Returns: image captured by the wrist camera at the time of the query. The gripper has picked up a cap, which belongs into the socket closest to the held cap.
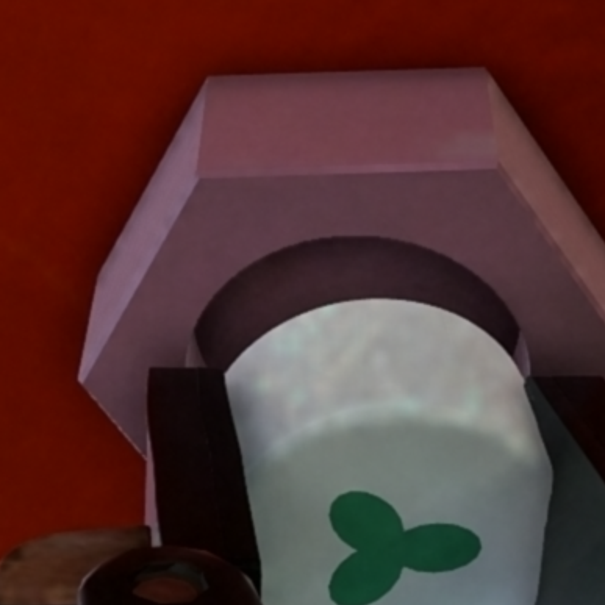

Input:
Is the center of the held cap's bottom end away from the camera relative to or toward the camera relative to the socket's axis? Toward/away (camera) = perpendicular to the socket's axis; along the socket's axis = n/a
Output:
Away

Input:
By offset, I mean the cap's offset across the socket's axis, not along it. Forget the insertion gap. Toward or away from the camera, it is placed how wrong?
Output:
Too far away from the camera

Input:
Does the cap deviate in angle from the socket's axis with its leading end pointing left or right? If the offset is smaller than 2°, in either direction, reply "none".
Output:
Left

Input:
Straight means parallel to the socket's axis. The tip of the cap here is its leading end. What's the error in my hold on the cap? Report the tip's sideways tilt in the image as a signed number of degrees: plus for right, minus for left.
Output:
-7°

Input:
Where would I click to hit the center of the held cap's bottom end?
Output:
x=365, y=431

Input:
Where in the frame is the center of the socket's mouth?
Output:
x=355, y=379

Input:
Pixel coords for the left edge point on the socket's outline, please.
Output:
x=185, y=378

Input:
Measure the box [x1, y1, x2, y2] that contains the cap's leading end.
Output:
[201, 293, 530, 558]

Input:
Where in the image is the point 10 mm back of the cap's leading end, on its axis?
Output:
x=381, y=501

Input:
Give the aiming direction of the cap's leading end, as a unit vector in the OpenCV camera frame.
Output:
[-0.01, -0.47, 0.88]

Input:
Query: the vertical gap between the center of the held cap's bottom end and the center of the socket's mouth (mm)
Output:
4

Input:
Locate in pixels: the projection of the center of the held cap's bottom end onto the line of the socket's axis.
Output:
x=356, y=407

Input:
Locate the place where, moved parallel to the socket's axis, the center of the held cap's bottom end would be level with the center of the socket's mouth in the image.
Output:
x=365, y=402

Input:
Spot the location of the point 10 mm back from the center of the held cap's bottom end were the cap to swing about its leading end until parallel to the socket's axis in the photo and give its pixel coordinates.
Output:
x=367, y=503
